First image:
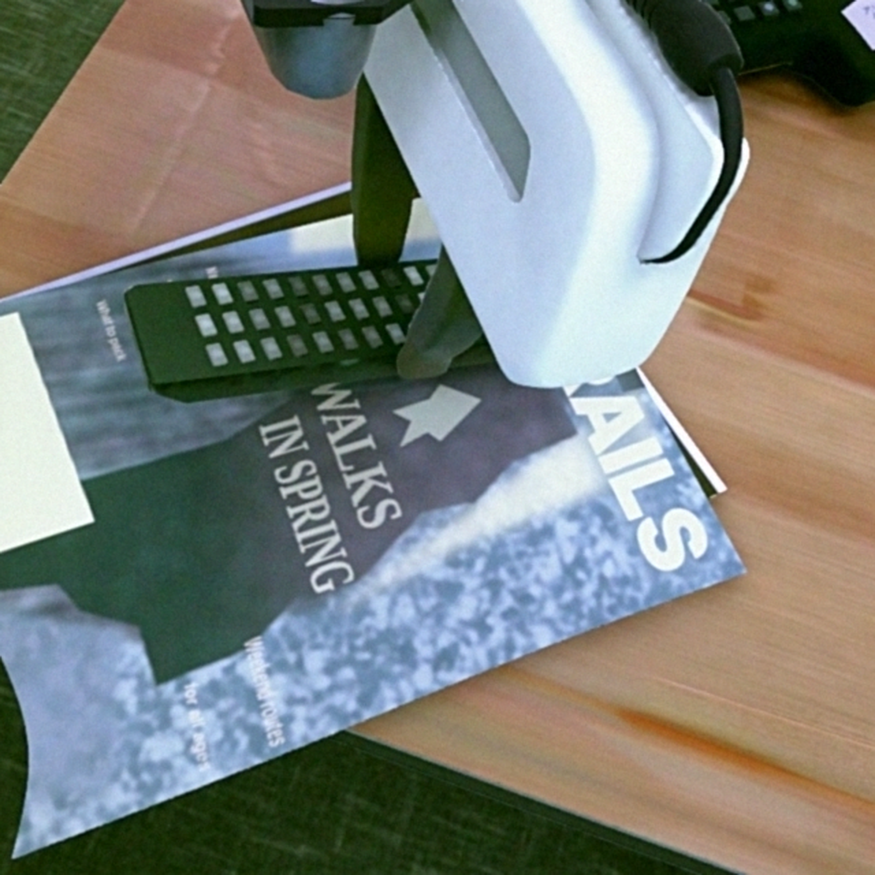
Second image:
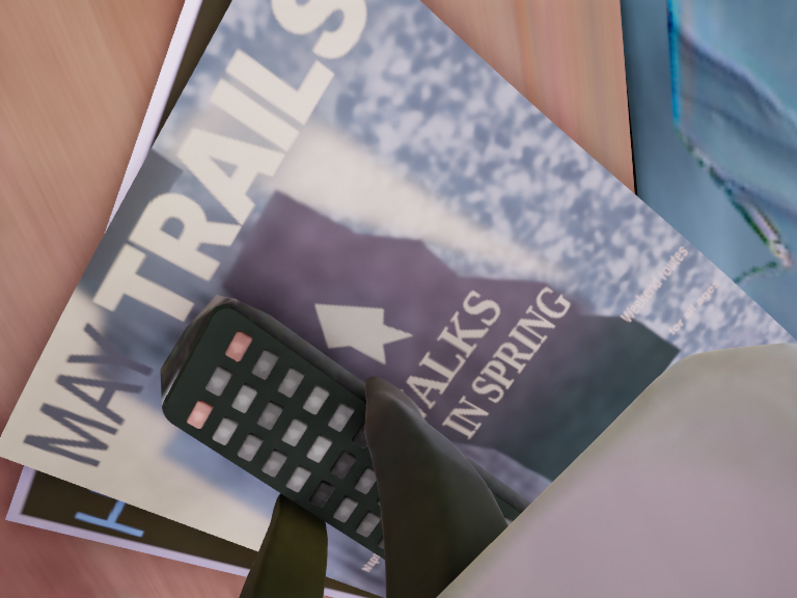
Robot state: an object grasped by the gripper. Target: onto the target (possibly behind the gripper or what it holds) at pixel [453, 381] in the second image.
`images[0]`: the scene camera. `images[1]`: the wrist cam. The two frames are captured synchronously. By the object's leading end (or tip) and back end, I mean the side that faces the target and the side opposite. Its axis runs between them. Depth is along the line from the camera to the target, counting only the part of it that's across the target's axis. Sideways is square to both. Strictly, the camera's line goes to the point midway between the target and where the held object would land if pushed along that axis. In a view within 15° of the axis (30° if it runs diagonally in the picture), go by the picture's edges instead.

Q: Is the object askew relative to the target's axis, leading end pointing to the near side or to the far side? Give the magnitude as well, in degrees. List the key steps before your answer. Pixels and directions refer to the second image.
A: Leading end at (389,461)
10 mm back along its center line: (388,478)
If it were straight, that would be at (395,478)
The difference has a component of 3.3 px to the near side
At about 2.36 px/mm, that's 3.3 / 2.36 = 1.4 mm
Its back end leans asin(1.4 / 10) = 8° that way, so its leading end points to the far side
So: Far side, 8 degrees
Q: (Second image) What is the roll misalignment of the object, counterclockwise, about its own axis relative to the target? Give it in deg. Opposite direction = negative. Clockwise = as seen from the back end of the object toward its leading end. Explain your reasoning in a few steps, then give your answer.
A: Across its leading end, its midline runs from (215,343) to (541,565)
Matched to the target, that would run from (211,348) to (545,561)
So it's rolled about 2° clockwise
So: -2
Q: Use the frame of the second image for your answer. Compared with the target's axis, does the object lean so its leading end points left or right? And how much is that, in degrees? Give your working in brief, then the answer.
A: Leading end at (389,461)
10 mm back along its center line: (388,478)
If it were straight, that would be at (395,478)
The difference has a component of 5.9 px left
At about 2.94 px/mm, that's 5.9 / 2.94 = 2.0 mm
Its back end leans asin(2.0 / 10) = 12° that way, so its leading end points right
So: Right, 12 degrees
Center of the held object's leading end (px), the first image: (352,339)
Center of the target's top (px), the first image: (330,449)
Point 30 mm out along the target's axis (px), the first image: (330,420)
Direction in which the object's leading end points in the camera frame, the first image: [-0.28, 0.52, 0.81]
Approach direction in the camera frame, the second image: [-0.24, -0.32, 0.92]
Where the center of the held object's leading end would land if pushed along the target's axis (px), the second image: (374,420)
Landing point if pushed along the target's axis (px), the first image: (350,371)
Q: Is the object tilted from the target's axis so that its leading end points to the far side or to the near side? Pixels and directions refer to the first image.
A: Near side
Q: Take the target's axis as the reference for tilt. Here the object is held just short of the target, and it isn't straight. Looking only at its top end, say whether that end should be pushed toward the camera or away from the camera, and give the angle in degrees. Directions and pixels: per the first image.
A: Toward the camera, 10°
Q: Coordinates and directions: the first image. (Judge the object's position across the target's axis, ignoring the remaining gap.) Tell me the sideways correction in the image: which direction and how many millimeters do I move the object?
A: Left, 7.5 mm
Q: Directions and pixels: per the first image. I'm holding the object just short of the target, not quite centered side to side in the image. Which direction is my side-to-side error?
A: Rightward.
